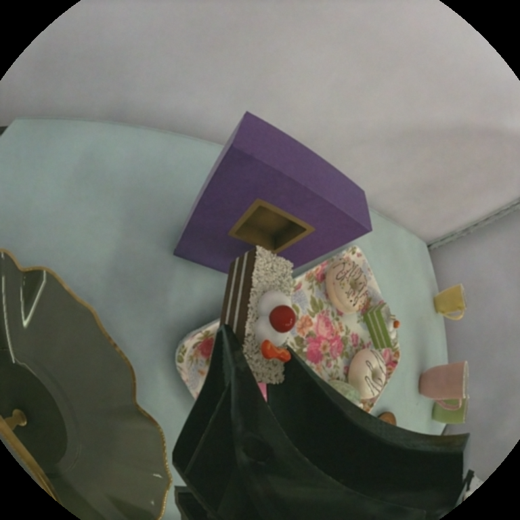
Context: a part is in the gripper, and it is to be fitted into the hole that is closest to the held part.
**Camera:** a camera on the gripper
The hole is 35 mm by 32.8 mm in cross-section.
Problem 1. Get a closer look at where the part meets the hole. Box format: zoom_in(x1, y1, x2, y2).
zoom_in(150, 130, 420, 400)
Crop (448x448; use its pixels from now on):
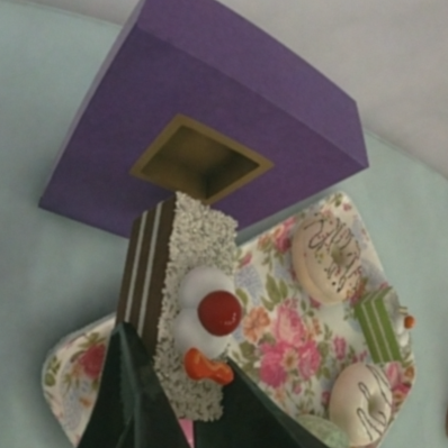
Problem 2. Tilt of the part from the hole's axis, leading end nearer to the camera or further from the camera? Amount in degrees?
1° further
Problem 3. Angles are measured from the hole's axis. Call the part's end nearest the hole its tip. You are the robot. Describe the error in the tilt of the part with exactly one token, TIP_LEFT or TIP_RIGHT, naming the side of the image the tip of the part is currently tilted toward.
TIP_LEFT
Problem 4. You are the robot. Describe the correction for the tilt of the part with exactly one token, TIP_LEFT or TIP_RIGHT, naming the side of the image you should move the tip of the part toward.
TIP_RIGHT
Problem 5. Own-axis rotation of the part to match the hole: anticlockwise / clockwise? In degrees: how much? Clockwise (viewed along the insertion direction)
7° anticlockwise
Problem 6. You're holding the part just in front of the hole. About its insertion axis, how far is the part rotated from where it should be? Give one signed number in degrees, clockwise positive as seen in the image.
+7°
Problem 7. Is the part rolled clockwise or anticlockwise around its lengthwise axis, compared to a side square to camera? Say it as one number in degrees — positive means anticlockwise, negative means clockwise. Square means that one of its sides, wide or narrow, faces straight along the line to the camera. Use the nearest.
-35
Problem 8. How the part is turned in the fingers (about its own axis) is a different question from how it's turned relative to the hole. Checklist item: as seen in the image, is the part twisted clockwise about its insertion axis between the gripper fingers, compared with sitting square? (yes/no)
Yes
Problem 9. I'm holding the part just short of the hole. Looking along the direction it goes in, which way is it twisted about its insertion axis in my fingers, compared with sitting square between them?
Clockwise
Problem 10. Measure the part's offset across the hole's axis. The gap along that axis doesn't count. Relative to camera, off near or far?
Far
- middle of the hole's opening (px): (196, 167)
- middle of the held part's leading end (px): (183, 217)
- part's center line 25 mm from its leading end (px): (176, 280)
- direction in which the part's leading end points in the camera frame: [0.10, -0.88, 0.46]
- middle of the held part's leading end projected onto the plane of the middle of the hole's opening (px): (188, 186)
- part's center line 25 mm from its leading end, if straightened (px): (174, 280)
